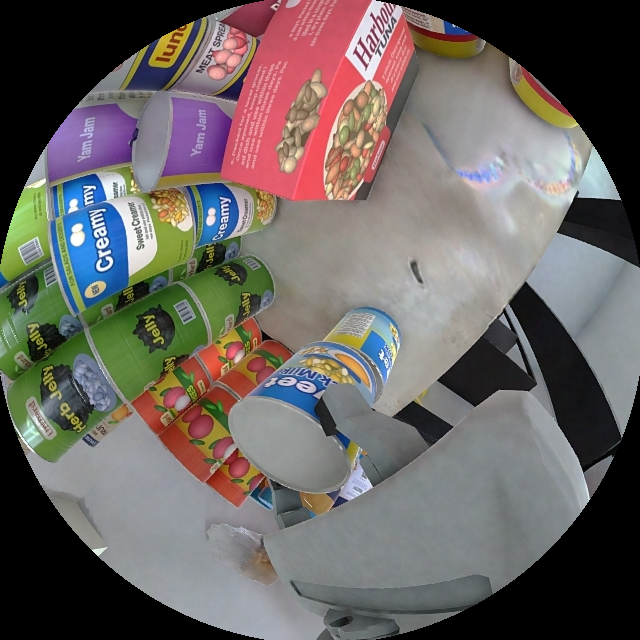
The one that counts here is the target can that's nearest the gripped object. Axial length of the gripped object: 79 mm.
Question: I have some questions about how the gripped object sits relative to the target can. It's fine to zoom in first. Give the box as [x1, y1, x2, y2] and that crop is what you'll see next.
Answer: [210, 260, 440, 490]
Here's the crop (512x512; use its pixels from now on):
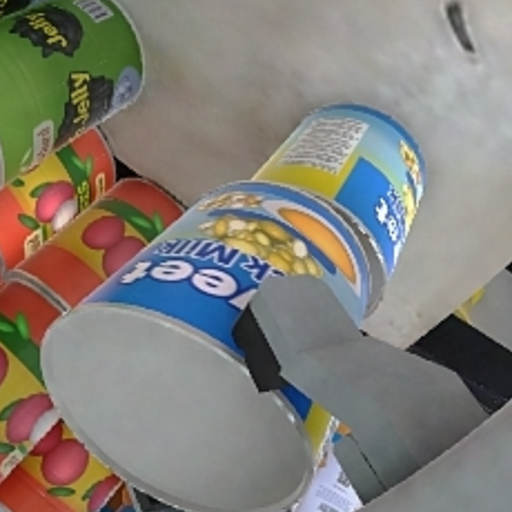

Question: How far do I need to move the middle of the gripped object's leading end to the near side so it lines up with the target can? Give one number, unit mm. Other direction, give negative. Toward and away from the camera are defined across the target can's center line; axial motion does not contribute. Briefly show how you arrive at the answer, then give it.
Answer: Leading end at (267, 276), target can at (296, 264)
Gap along the axis ≈ 20.7 mm
Pushed straight on, it lands at (291, 241)
Its miss has a component of 16.8 px to the near side
Scale that way ≈ 1.68 px/mm
Offset = 16.8 / 1.68 = 10.0 mm
Final answer: -10.0

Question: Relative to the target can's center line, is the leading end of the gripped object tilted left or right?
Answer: Left

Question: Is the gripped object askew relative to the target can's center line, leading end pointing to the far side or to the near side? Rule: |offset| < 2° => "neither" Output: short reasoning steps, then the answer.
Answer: If it were straight, the gripped object would be seen about 52° from end-on
It's seen about 37° from end-on
Its rear end leans 52 - 37 = 15° to the near side, so its leading end points to the far side
Final answer: Far side

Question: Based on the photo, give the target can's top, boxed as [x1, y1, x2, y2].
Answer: [216, 186, 385, 328]

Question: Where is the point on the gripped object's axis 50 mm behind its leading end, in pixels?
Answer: (210, 363)

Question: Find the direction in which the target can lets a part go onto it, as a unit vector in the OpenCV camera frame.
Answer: [0.48, -0.45, 0.75]

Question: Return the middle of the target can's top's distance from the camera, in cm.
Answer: 20.3 cm

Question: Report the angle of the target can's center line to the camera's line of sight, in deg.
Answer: 49°

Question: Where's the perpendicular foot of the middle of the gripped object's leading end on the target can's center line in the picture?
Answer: (273, 299)
